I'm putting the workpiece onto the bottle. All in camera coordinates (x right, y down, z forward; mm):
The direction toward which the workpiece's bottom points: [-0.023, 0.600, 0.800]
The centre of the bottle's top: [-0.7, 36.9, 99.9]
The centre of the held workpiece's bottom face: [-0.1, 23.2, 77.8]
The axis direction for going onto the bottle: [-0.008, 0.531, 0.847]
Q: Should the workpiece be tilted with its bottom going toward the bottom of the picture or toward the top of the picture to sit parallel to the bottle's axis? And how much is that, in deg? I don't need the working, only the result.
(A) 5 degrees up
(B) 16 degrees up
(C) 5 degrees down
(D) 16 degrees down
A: A
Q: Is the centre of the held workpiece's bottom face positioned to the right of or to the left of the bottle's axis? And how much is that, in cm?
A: right, 0.04 cm
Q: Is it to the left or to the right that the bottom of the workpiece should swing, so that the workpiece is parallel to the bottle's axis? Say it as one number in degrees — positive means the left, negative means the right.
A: -1
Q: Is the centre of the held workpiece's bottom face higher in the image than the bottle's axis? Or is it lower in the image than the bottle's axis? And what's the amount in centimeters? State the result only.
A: lower, 0.01 cm
